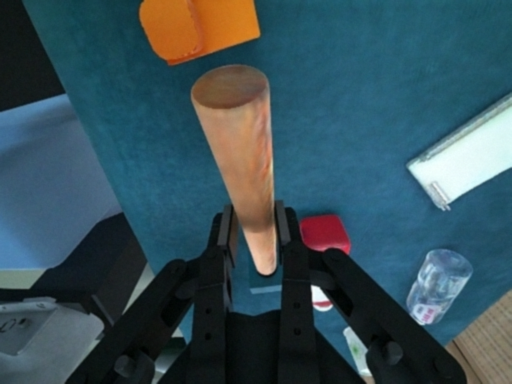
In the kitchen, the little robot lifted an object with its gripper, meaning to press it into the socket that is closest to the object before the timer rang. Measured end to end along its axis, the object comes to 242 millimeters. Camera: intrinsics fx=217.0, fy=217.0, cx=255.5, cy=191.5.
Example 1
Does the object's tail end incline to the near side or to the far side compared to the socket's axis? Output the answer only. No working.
near side
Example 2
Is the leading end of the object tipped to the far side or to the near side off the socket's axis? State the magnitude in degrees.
far side, 8°
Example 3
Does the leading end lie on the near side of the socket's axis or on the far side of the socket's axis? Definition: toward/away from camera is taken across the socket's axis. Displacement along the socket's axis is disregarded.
near side
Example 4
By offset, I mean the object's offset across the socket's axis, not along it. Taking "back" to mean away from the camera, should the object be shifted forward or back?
back
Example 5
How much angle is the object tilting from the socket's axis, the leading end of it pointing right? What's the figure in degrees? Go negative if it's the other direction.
0
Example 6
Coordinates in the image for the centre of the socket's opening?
(266, 266)
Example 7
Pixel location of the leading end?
(266, 264)
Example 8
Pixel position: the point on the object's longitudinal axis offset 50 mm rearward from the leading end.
(263, 253)
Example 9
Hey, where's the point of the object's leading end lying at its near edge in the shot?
(268, 274)
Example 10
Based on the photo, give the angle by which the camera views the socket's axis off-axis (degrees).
21°
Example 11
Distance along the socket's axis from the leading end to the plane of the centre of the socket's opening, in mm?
Unclear at this size: probably 0 to 22 mm. A closer look would help.
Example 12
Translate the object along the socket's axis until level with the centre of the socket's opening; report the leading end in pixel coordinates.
(267, 268)
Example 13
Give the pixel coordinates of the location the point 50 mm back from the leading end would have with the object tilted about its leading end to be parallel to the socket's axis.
(262, 247)
